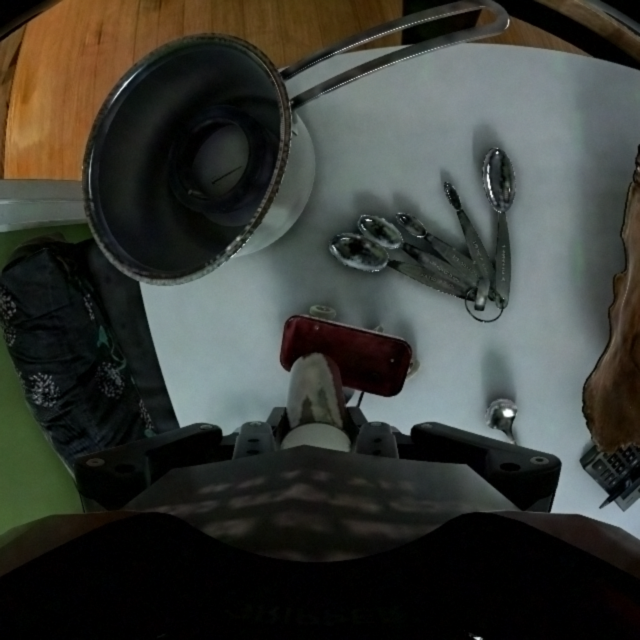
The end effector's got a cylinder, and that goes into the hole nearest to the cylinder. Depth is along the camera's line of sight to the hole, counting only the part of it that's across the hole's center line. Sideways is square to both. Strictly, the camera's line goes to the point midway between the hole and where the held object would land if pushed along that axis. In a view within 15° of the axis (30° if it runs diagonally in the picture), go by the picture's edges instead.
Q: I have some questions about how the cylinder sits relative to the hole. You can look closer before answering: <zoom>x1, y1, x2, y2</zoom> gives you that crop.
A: <zoom>170, 200, 490, 520</zoom>
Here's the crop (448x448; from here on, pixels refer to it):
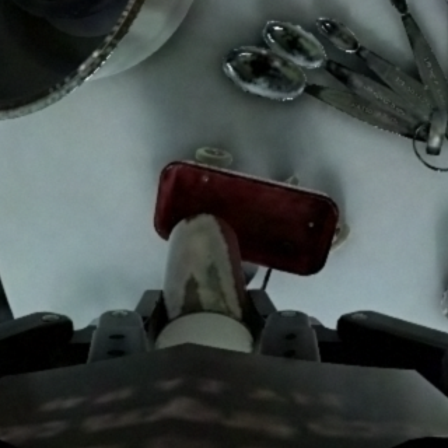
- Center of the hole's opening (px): (243, 221)
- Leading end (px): (203, 245)
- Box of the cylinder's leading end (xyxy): [168, 213, 237, 276]
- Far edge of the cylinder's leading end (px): (190, 274)
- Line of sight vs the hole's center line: 23.8°
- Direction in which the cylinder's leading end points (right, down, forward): [-0.02, -0.26, 0.97]
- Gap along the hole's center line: 34.2 mm
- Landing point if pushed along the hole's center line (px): (217, 219)
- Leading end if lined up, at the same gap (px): (231, 248)
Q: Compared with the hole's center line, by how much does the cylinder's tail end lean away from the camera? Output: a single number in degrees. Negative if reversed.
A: -6.2
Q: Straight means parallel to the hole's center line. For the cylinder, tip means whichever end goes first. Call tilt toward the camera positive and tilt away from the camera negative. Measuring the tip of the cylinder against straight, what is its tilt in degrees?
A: -6.2°
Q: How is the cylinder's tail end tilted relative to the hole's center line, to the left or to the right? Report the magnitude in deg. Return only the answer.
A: Right, 12.6°
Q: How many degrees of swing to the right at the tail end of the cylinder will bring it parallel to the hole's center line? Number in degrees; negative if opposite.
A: -12.6
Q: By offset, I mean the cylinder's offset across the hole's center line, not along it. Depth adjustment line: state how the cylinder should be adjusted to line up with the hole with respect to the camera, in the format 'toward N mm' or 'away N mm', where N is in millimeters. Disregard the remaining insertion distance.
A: toward 5.3 mm
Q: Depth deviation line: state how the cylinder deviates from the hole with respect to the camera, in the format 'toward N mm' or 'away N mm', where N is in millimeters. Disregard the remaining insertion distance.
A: away 5.3 mm
